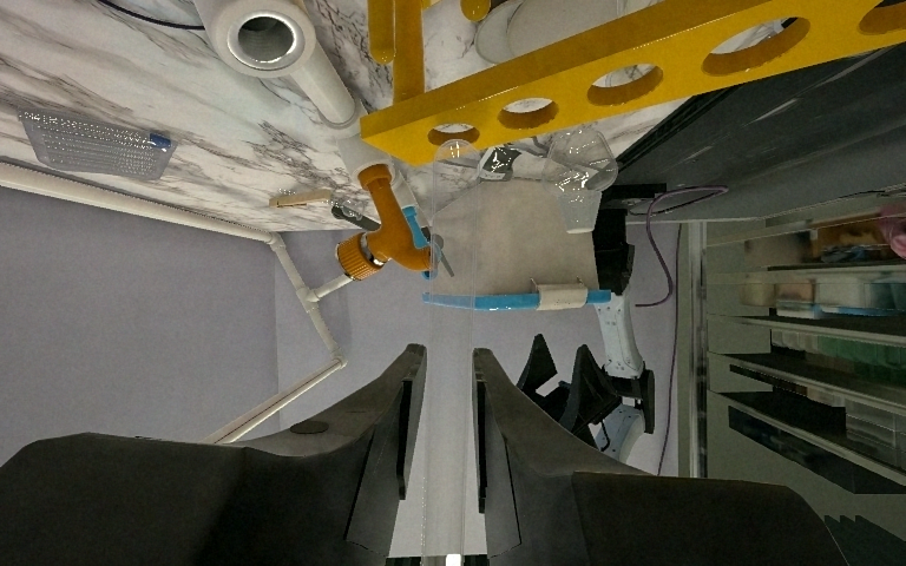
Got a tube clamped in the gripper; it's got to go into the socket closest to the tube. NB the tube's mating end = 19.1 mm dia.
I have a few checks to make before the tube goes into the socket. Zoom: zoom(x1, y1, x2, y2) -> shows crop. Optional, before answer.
zoom(360, 90, 600, 330)
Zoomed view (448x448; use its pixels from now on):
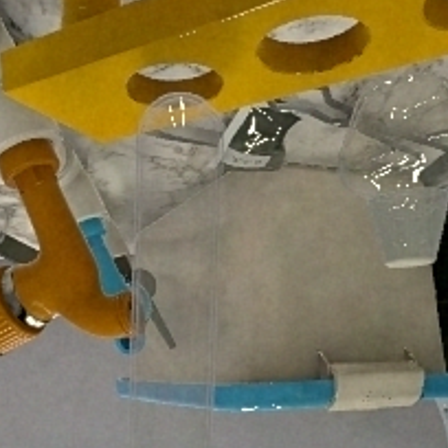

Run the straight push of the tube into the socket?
Not yet. Swing the tube's back end 4.0 deg right and 4.6 deg to the near side, pivoting on its leading end. Shift the tube 0.0016 m left and 0.0024 m to the far side. Then push it straight in.
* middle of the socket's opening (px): (174, 87)
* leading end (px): (182, 94)
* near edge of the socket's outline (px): (173, 63)
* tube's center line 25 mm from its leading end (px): (178, 208)
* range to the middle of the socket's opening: 15.2 cm
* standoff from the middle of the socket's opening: 0.0028 m
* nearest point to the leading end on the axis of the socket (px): (175, 99)
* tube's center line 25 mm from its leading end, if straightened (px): (185, 206)
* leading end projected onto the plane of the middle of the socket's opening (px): (181, 82)
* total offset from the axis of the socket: 0.0029 m
